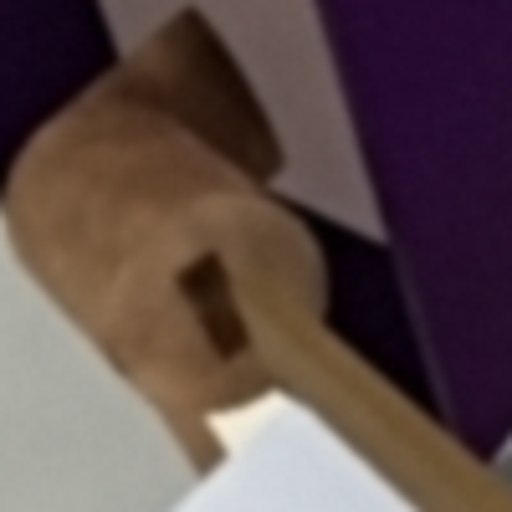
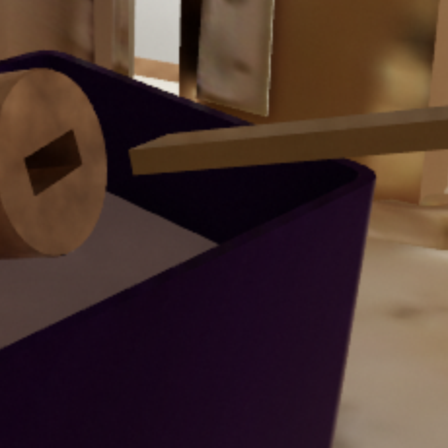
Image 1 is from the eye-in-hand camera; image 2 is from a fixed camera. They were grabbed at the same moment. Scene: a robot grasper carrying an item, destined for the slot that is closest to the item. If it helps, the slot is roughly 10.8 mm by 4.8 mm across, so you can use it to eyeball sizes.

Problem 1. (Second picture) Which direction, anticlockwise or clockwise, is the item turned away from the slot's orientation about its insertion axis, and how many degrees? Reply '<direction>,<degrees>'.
clockwise,7.8

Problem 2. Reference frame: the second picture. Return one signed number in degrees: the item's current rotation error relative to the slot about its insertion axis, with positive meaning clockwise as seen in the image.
7.8

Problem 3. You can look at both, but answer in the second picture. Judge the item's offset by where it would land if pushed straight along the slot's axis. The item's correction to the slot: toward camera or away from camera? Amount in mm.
Toward camera, 3.0 mm.

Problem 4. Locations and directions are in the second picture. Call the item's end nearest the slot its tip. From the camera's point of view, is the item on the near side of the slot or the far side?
The far side.
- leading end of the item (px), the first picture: (259, 318)
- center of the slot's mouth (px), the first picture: (218, 306)
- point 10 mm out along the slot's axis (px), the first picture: (256, 340)
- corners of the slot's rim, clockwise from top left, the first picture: (172, 276), (213, 248), (264, 335), (223, 362)
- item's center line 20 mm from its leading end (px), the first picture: (346, 397)
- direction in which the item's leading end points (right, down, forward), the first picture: [-0.47, -0.26, 0.84]
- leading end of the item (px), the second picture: (151, 154)
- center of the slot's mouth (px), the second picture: (54, 161)
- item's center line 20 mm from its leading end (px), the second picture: (304, 139)
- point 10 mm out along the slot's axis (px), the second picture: (123, 155)
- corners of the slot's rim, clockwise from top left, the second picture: (23, 158), (72, 128), (82, 164), (34, 196)
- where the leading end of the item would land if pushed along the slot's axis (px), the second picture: (68, 161)
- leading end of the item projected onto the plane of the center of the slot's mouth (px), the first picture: (214, 277)

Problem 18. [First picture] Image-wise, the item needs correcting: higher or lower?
Lower

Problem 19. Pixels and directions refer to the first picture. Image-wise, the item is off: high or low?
High

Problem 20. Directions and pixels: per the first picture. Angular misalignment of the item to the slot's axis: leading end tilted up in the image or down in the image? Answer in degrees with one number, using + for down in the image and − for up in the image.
-0.9
